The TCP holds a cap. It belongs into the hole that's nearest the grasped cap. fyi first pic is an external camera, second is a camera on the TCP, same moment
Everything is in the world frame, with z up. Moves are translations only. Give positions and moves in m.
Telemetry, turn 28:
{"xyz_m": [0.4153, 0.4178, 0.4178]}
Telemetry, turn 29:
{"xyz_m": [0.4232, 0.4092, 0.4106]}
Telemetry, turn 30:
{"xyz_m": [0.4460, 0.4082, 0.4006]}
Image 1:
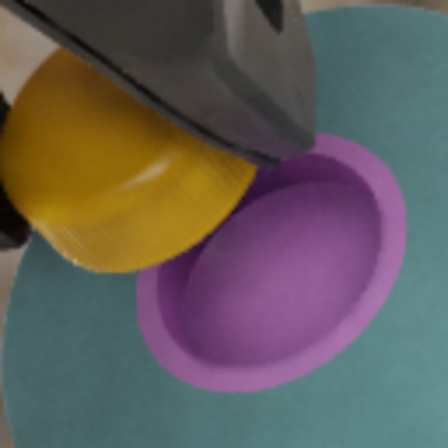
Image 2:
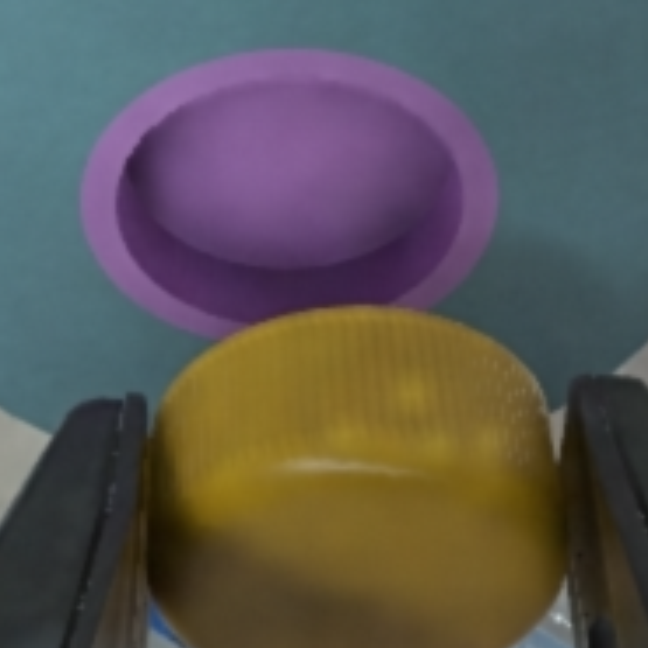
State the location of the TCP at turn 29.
[0.4232, 0.4092, 0.4106]
